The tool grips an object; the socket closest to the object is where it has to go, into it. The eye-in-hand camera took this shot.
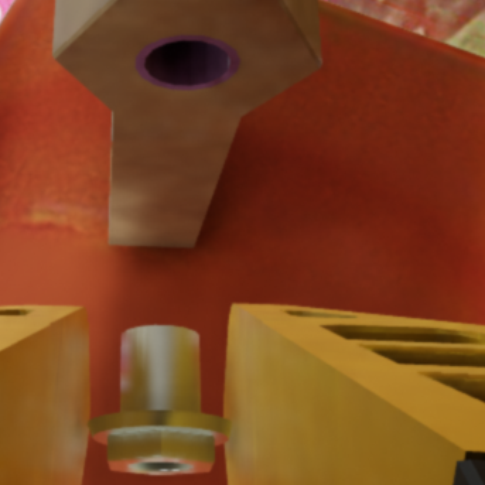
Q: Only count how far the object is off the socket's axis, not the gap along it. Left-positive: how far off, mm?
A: 2.9 mm
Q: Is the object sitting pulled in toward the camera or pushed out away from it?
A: Pulled in toward the camera, 1.7 mm.
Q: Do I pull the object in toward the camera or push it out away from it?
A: Push it out away from the camera, 1.7 mm.
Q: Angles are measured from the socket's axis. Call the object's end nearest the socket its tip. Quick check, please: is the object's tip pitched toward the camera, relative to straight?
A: No
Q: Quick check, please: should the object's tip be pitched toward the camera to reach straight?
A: Yes
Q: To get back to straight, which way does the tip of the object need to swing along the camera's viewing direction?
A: Toward the camera
